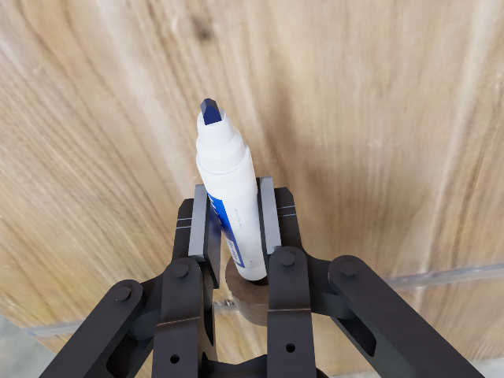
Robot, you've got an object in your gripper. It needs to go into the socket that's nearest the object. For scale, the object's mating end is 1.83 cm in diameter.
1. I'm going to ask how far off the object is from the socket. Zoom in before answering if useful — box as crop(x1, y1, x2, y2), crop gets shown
crop(190, 180, 340, 330)
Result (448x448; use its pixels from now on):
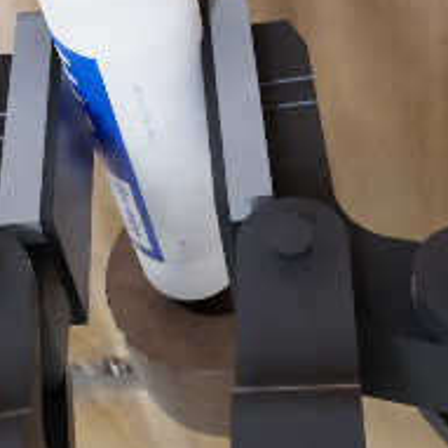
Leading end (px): (191, 251)
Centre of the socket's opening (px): (217, 264)
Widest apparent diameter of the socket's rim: 114 px
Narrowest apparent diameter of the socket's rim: 97 px
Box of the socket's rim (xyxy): [162, 216, 274, 315]
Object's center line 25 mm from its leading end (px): (174, 190)
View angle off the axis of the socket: 34°
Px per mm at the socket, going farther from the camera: 4.7
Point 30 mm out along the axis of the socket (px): (186, 164)
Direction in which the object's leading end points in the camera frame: [0.12, 0.54, 0.83]
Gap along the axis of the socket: 5.9 mm
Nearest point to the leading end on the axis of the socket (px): (212, 246)
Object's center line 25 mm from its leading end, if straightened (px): (163, 166)
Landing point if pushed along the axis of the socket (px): (197, 269)
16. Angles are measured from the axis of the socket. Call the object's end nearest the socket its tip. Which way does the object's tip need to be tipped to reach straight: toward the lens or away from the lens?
Toward the lens, by 11°.
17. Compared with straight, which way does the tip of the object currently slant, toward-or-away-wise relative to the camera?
Away from the camera
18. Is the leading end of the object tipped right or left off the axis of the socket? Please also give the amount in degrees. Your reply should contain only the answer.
1° left
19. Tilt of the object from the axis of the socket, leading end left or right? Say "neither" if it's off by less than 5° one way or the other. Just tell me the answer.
neither
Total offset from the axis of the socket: 3.7 mm
